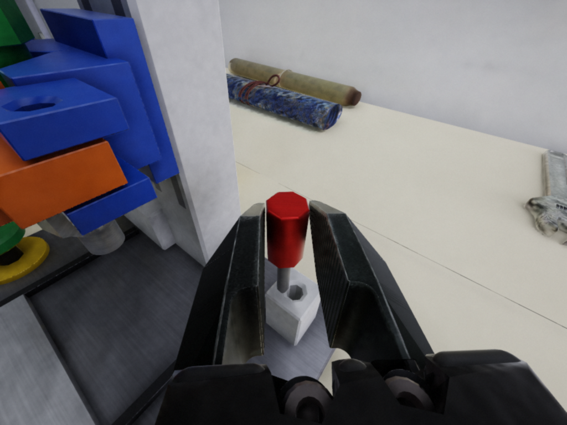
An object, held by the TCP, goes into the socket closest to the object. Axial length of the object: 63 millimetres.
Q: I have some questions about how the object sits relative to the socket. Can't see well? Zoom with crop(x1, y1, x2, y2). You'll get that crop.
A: crop(220, 250, 320, 350)
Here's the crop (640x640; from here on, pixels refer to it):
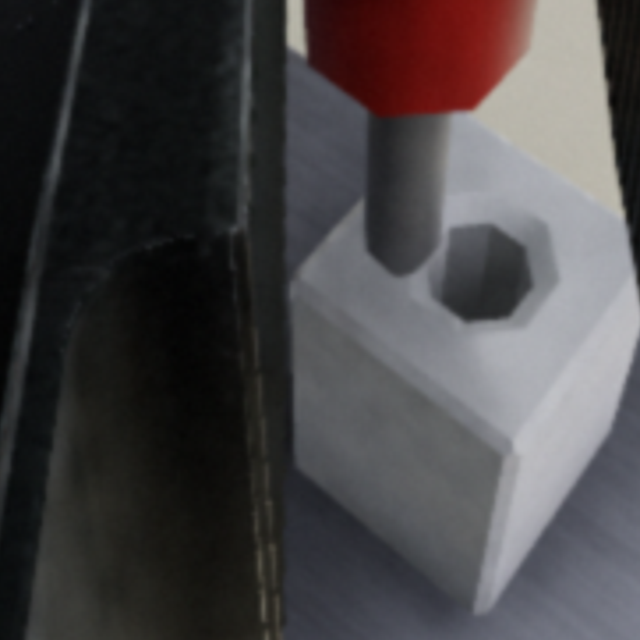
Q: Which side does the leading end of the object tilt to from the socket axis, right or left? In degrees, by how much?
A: Right, 0.5°
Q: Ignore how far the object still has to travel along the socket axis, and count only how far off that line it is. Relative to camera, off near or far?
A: Near
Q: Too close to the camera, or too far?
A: Too close.
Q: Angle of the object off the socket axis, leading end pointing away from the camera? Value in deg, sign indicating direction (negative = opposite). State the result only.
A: +1.4
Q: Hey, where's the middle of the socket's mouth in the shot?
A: x=480, y=259
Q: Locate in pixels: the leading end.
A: x=400, y=264
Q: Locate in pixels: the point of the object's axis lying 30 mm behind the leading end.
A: x=412, y=53
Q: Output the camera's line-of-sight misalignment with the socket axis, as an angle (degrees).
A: 29.6°
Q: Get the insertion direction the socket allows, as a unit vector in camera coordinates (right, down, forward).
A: [-0.04, 0.74, 0.68]
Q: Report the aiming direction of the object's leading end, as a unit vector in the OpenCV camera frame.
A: [-0.03, 0.72, 0.69]
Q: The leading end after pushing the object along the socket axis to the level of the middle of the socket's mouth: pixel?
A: x=398, y=281
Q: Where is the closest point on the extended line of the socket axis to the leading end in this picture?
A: x=482, y=242
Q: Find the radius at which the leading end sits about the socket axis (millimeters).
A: 7 mm
